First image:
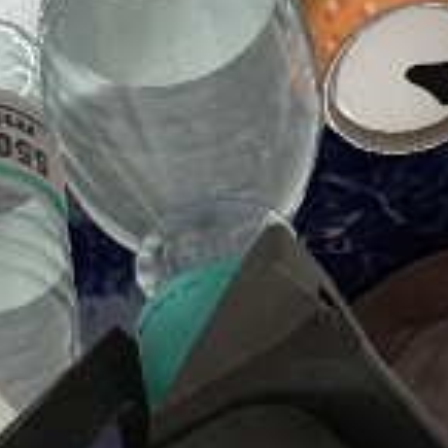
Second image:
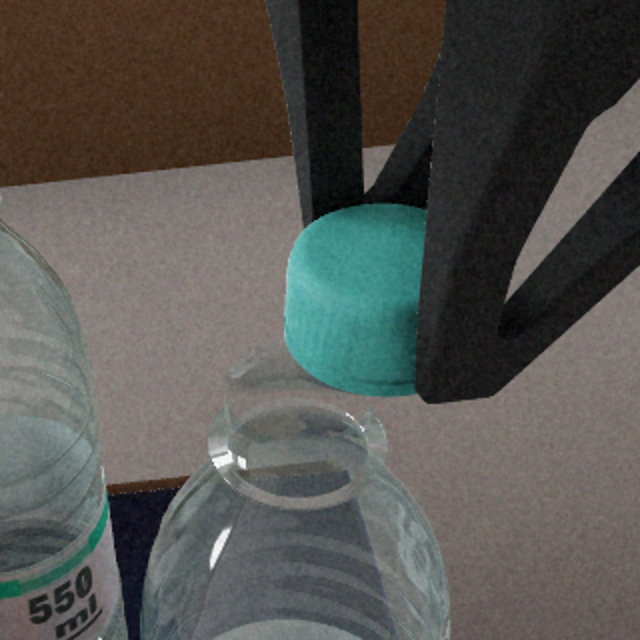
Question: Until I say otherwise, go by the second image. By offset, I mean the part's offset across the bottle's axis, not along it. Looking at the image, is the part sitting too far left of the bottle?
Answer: No
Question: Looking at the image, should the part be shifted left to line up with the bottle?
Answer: Yes
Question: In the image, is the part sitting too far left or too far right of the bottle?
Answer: Right
